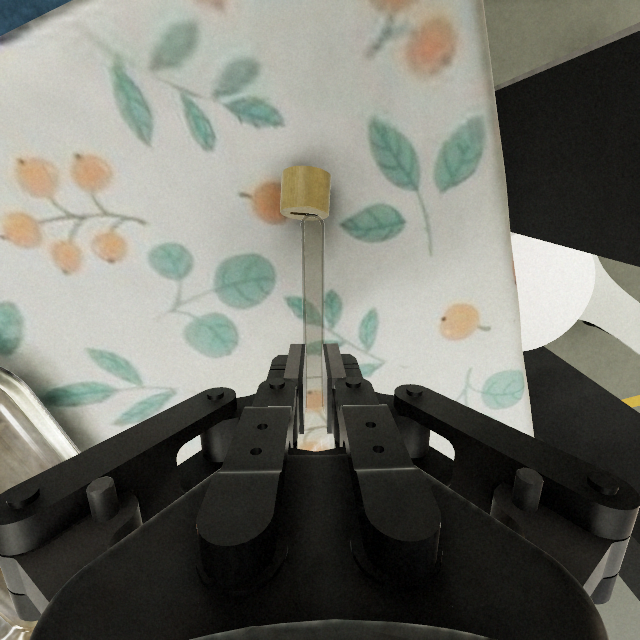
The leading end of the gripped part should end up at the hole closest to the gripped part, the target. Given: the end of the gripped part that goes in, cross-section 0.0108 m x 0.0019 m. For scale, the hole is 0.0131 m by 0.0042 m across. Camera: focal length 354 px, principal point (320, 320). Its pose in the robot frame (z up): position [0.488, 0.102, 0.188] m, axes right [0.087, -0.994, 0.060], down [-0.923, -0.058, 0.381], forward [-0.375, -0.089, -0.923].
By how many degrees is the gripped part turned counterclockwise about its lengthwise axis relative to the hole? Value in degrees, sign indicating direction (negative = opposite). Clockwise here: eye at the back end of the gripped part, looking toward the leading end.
-14

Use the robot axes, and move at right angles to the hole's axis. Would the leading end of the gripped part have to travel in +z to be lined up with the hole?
no

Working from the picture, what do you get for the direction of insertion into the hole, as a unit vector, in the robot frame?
[0.94, 0.00, -0.35]

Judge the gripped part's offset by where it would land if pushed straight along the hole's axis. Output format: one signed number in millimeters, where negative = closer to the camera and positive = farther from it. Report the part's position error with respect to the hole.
-4.3

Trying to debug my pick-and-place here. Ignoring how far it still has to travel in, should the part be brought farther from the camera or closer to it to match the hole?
Farther

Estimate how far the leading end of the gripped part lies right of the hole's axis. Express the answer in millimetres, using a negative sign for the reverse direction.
3.7

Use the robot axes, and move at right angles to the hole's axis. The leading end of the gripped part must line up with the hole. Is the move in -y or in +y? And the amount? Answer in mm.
+y, 3.5 mm

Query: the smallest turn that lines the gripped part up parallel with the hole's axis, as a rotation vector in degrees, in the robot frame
[-1, -2, -3]

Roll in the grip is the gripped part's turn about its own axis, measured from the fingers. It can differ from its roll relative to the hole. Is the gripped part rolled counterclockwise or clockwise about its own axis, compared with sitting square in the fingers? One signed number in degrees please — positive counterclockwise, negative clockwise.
-17
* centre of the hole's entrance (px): (304, 214)
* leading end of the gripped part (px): (312, 213)
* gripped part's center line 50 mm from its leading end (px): (313, 325)
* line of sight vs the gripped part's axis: 74°
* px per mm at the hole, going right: 2.2
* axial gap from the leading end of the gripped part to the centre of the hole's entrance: 0.7 mm
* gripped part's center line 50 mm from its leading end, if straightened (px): (305, 325)
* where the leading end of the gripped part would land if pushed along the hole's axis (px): (312, 212)
